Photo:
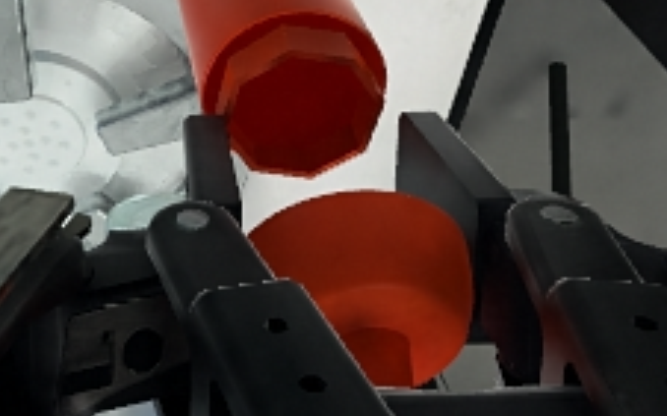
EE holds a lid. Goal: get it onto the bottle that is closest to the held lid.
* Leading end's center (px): [345, 268]
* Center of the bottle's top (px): [301, 117]
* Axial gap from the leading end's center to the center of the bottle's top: 31 mm
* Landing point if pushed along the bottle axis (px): [306, 132]
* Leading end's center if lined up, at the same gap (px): [338, 252]

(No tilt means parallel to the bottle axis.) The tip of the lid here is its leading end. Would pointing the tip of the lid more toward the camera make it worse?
Yes

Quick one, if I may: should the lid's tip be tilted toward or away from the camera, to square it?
Away

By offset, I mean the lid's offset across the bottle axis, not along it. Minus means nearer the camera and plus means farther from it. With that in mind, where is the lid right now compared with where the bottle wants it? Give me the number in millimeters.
+4 mm
